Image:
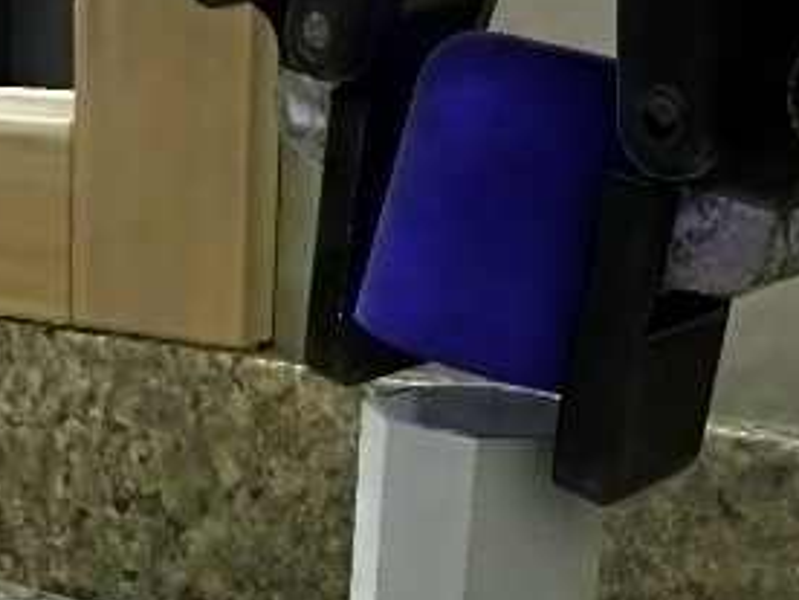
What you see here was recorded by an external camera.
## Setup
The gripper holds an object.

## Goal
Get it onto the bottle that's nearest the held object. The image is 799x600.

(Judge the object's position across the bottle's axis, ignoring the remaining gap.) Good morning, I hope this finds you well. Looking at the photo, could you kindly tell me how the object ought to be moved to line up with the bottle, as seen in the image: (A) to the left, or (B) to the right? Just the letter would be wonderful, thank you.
A

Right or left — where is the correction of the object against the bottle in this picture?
Left

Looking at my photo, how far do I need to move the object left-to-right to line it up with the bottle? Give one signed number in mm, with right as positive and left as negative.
-0.8 mm

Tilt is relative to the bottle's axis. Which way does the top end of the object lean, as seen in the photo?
Right
